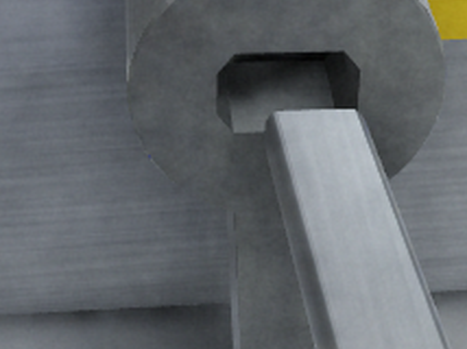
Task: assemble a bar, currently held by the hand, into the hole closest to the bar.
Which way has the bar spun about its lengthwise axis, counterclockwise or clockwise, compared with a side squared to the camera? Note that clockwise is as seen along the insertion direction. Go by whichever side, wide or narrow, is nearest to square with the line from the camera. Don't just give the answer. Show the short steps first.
Across its leading end, its midline runs from [263, 127] to [361, 124]
Square to the camera, that would run from [265, 140] to [360, 111]
So it's rolled about 18° clockwise
Answer: Clockwise
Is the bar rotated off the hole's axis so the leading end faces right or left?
Left
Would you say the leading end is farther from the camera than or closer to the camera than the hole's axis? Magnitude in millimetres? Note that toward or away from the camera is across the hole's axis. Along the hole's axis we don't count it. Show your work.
Leading end at [312, 125], hole at [288, 92]
Gap along the axis ≈ 5.4 mm
Pushed straight in, it lands at [306, 95]
Its miss has a component of 6.9 px farther from the camera
Scale that way ≈ 7.98 px/mm
Offset = 6.9 / 7.98 = 0.9 mm
Answer: 0.9 mm farther
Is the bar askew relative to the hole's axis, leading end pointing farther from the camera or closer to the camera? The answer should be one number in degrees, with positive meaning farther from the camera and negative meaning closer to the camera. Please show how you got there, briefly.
If it were straight, the bar would be seen about 36° from end-on
It's seen about 31° from end-on
Its tail end leans 36 - 31 = 5° closer to the camera, so its leading end points farther from the camera
Answer: 5
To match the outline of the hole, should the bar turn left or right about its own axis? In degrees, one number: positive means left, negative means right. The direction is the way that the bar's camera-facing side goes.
1
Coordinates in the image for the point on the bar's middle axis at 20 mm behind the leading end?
[347, 237]
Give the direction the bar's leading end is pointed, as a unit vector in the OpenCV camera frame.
[-0.09, -0.42, 0.90]
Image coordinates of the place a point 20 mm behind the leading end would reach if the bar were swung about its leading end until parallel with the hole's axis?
[338, 254]
